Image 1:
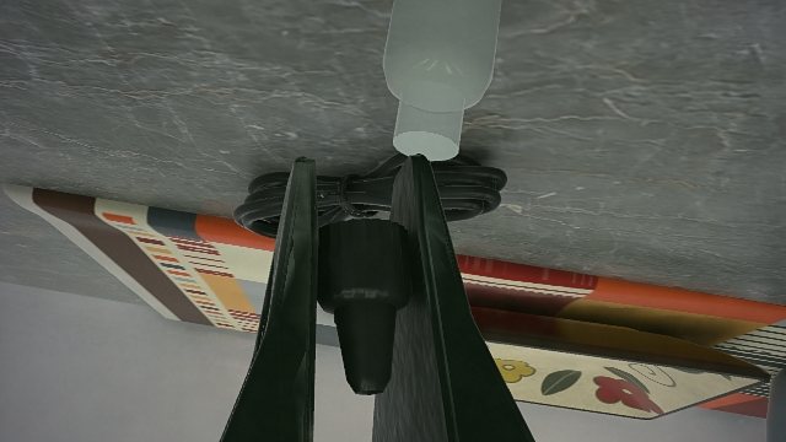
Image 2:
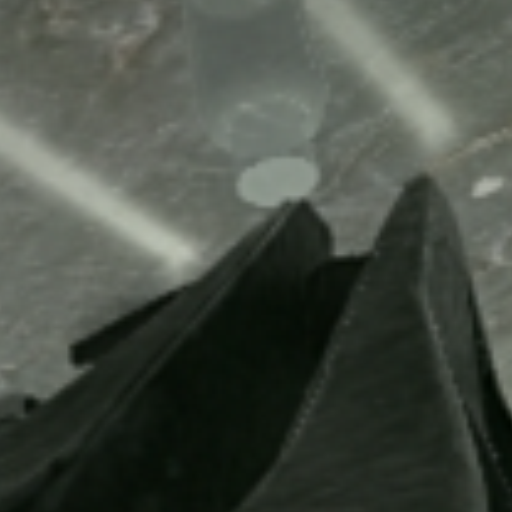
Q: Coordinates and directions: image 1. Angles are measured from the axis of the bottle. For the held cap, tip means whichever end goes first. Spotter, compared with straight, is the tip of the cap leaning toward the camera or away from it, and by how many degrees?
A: Away from the camera, 2.2°
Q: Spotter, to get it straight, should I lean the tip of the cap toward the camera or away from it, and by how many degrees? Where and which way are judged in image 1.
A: Toward the camera, 2.2°
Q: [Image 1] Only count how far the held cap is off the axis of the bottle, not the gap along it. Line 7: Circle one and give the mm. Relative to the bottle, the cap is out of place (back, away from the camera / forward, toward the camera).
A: Forward, toward the camera, 2.9 mm
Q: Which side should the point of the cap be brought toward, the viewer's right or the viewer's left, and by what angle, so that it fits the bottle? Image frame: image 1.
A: The viewer's right, 12.1°
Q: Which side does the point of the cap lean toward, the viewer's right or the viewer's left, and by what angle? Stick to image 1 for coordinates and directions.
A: The viewer's left, 12.1°
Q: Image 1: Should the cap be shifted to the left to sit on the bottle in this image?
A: No
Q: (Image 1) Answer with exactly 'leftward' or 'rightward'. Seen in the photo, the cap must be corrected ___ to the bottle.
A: rightward
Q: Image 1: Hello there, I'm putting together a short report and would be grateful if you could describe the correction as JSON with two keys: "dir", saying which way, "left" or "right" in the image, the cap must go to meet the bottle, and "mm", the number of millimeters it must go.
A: {"dir": "right", "mm": 8.4}
